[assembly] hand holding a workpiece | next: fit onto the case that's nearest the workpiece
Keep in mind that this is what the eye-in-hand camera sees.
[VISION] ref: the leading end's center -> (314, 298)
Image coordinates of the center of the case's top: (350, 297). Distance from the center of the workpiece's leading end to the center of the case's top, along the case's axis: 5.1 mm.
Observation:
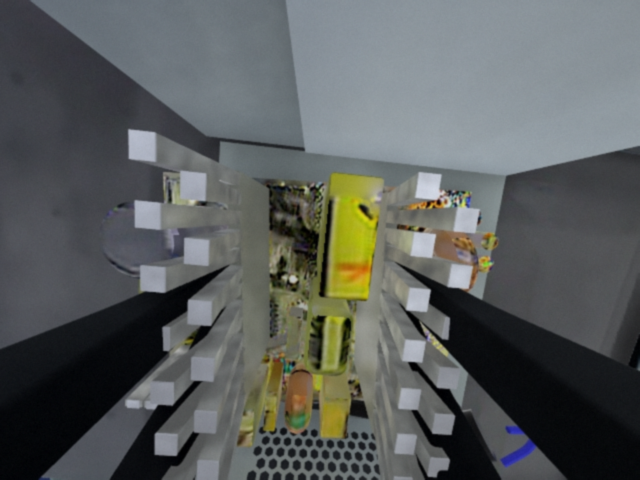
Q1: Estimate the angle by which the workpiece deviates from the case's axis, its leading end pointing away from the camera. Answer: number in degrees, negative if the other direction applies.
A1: -1

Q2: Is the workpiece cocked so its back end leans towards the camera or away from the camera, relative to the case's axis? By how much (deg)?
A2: away, 1°

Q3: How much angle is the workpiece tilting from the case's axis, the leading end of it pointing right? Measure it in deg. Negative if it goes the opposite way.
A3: 1

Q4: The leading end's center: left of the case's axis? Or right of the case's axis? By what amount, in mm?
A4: left, 18.0 mm

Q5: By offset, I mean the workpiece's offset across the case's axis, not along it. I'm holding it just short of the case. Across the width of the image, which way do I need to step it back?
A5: To the right.

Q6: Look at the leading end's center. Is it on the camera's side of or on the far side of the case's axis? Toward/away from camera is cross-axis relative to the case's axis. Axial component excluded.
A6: camera's side

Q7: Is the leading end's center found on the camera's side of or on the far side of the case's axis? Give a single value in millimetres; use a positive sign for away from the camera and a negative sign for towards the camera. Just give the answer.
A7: -5.9

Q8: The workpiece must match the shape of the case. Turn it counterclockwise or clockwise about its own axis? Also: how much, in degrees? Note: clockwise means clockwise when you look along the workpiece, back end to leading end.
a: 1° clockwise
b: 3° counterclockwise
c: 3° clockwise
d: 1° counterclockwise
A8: c
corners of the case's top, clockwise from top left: (219, 140), (507, 174), (458, 425), (206, 410)
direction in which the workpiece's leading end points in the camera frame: [-0.02, -0.12, 0.99]
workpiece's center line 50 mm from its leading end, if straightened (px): (314, 382)
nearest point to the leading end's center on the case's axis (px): (352, 301)
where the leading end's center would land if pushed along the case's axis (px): (314, 294)
